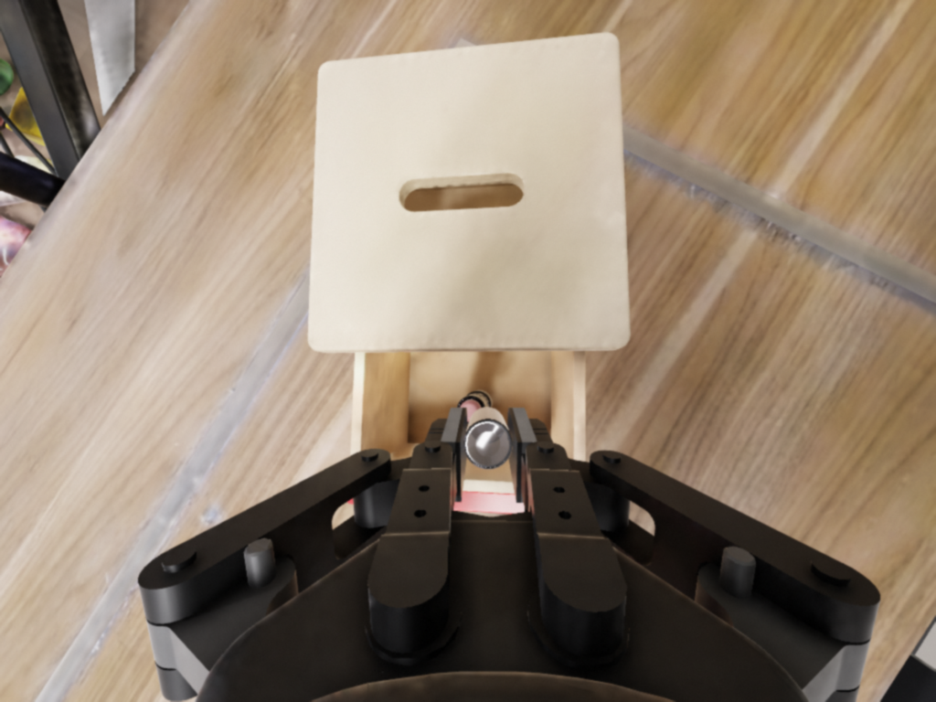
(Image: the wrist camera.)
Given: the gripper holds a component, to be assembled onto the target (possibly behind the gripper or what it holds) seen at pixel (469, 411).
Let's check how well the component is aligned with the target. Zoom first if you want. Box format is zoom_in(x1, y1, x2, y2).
zoom_in(440, 350, 540, 450)
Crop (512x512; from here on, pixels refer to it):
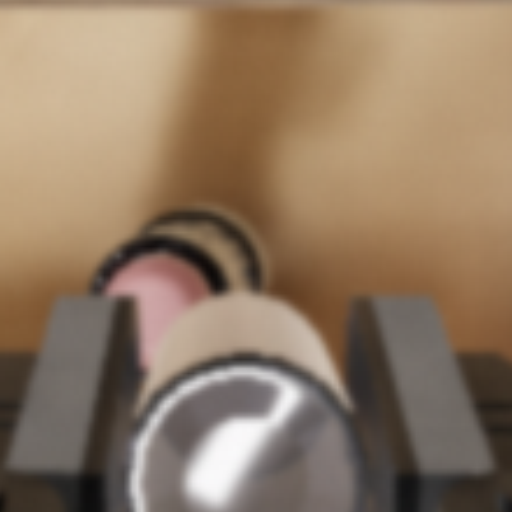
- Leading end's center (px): (241, 386)
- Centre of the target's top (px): (152, 315)
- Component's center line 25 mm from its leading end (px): (243, 421)
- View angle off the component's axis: 7.0°
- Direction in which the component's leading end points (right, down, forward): [0.05, 0.08, 1.00]

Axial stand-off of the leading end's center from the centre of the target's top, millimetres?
Can't tell exactly when looking along the axis: about 0 to 19 mm. A look from the side would help.
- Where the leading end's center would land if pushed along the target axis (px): (242, 382)

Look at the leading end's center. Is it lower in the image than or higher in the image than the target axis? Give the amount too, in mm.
Lower, 7 mm

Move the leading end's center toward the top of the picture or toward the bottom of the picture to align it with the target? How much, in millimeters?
Up, 7 mm

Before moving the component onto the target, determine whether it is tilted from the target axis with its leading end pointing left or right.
Left

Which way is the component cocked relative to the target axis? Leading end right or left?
Left

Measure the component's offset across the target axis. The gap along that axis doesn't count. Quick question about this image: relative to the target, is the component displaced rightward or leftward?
It's displaced rightward.

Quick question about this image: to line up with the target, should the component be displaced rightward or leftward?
It should be displaced leftward.
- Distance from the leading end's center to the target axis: 12 mm
